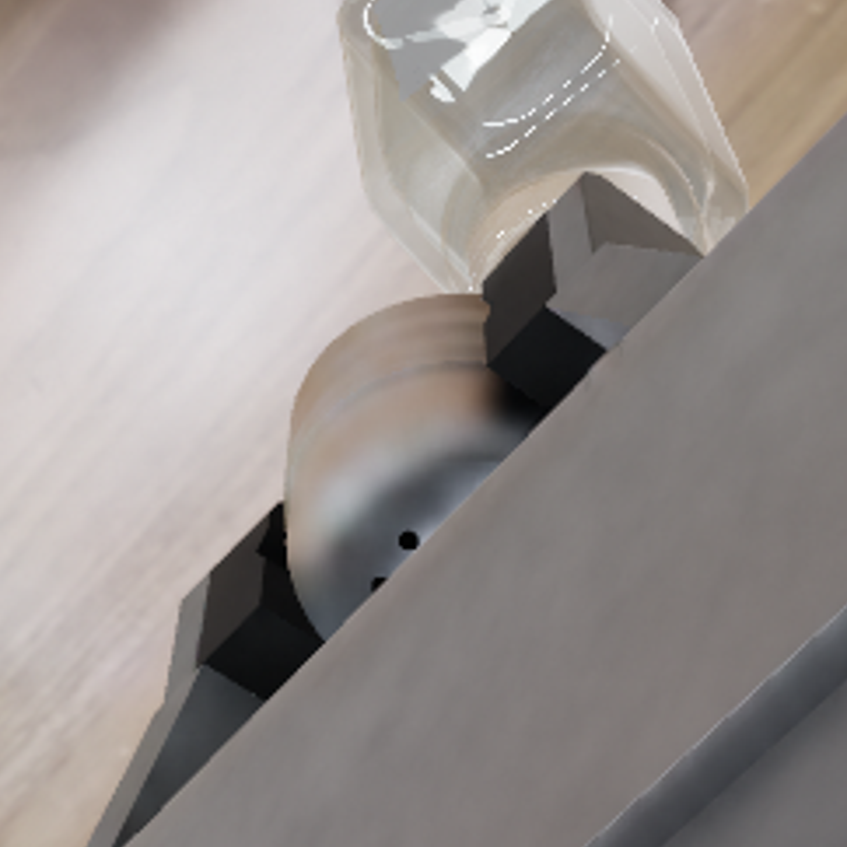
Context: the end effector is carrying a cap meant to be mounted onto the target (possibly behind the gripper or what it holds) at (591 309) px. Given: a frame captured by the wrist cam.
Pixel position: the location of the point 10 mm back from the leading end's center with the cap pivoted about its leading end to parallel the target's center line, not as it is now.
(465, 498)
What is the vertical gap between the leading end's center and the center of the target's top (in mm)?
23.1 mm
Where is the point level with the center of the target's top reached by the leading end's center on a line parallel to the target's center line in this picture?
(441, 322)
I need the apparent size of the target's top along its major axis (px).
276 px
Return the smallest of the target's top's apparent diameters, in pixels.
241 px
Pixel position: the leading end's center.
(457, 438)
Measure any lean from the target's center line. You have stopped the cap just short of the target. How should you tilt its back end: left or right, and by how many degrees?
Right, 4°
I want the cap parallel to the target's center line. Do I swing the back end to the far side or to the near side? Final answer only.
near side
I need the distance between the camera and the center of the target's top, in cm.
21.4 cm
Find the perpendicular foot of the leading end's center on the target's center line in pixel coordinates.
(624, 423)
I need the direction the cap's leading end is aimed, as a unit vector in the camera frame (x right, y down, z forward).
[-0.02, -0.36, 0.93]
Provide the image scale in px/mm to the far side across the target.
8.1
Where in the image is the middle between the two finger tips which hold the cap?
(443, 417)
